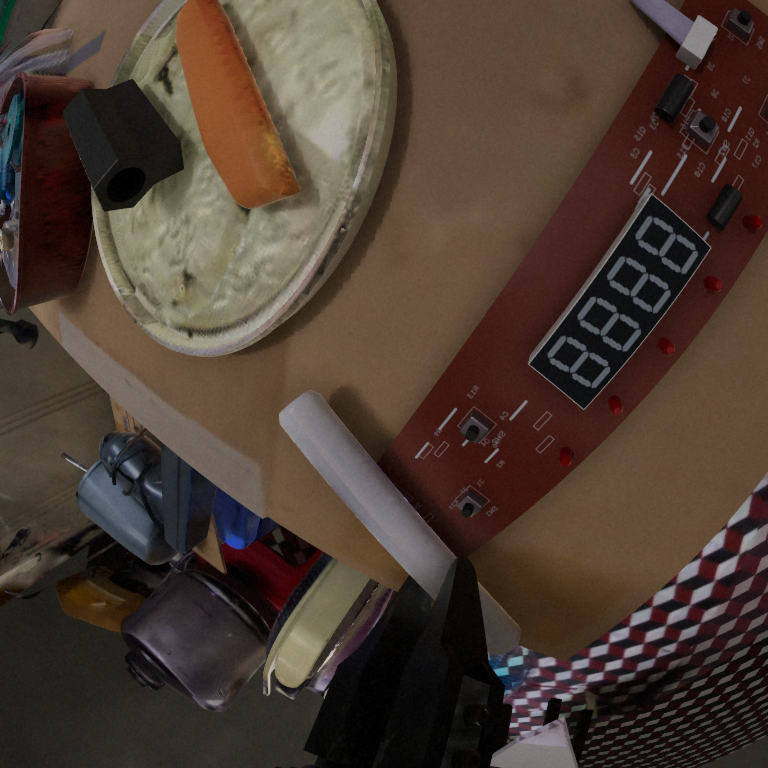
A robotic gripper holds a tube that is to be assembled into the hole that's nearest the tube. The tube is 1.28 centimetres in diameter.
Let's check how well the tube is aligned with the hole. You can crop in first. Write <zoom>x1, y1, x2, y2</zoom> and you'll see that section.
<zoom>0, 140, 470, 610</zoom>
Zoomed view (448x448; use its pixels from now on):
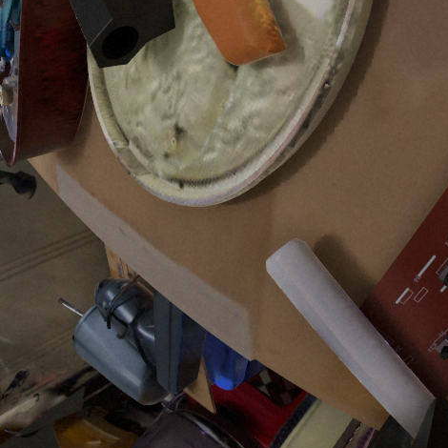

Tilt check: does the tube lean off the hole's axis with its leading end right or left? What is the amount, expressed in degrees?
0.6 degrees left

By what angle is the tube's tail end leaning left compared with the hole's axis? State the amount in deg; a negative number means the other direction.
-0.6

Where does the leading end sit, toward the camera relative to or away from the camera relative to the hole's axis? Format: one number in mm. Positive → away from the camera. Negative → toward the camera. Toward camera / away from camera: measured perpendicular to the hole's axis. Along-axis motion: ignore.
4.3

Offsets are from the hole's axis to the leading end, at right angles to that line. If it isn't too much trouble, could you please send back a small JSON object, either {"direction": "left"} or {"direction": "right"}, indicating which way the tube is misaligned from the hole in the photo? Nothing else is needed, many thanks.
{"direction": "right"}

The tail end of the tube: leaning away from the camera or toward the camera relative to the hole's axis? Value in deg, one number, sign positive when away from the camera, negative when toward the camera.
0.7

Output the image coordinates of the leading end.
(280, 250)

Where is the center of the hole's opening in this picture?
(120, 43)

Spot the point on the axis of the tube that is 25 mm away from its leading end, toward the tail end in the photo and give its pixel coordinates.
(338, 321)

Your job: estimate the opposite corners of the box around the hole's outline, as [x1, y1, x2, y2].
[101, 25, 138, 59]

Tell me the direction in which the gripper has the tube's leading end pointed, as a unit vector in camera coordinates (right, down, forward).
[-0.62, -0.78, -0.01]

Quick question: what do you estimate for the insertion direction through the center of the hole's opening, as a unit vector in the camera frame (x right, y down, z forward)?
[-0.62, -0.79, 0.00]

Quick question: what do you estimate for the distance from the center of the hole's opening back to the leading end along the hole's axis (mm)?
91.6

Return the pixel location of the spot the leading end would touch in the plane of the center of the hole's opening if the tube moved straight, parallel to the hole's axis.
(138, 40)

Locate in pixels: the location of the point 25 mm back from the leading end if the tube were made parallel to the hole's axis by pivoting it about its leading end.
(338, 322)

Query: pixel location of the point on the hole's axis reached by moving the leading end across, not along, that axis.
(262, 262)

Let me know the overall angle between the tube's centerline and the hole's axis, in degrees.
0.9
